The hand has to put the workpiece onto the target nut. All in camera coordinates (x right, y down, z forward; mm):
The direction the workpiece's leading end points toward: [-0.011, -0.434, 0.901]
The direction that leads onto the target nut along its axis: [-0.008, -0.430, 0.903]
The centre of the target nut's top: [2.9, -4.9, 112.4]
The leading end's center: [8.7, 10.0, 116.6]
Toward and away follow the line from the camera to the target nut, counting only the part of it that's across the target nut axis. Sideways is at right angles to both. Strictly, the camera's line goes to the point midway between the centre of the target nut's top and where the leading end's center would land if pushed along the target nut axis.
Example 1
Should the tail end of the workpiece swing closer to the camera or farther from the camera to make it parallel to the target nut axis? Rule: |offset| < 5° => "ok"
ok
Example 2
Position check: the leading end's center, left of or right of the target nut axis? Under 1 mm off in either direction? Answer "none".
Right
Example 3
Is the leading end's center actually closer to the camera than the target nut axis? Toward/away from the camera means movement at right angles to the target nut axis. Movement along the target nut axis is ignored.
No
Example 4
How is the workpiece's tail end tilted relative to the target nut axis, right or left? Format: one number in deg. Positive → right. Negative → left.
0
